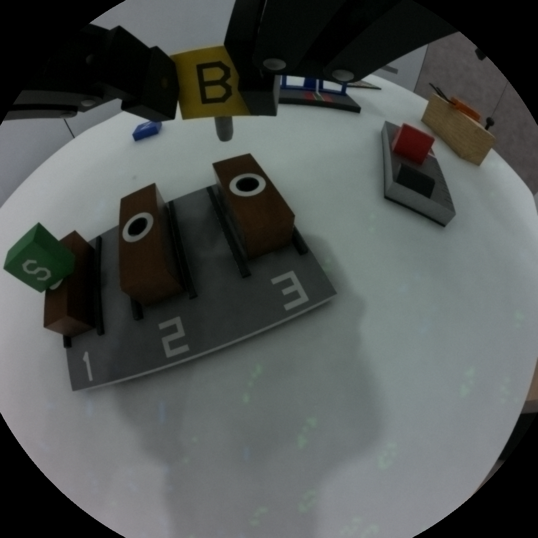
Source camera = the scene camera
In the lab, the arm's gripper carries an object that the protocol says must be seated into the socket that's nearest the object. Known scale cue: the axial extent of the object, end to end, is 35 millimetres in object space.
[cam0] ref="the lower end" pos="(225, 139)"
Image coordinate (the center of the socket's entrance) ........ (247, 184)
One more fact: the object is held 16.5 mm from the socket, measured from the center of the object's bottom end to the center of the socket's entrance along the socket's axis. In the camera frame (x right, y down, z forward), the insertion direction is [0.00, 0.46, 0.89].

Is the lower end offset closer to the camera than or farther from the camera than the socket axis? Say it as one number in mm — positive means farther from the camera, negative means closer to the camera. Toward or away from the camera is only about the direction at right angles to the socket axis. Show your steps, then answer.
Lower end at (225, 139), socket at (247, 184)
Gap along the axis ≈ 16.5 mm
Pushed straight in, it lands at (231, 173)
Its miss has a component of 12.5 px farther from the camera
Scale that way ≈ 1.49 px/mm
Offset = 12.5 / 1.49 = 8.4 mm
Final answer: 8.4

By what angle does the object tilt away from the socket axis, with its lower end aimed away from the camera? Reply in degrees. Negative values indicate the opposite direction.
-1

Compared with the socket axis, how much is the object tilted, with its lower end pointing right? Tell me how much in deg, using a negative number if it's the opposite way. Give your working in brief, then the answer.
Lower end at (225, 139)
30 mm back along its center line: (217, 60)
If it were straight, that would be at (215, 60)
The difference has a component of 1.3 px right
At about 3.44 px/mm, that's 1.3 / 3.44 = 0.4 mm
Its top leans asin(0.4 / 30) = 1° that way, so its lower end points left
Final answer: -1
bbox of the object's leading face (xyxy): [218, 136, 233, 142]
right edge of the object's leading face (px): (233, 138)
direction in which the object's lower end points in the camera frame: [-0.01, 0.47, 0.88]
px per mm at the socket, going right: 2.6
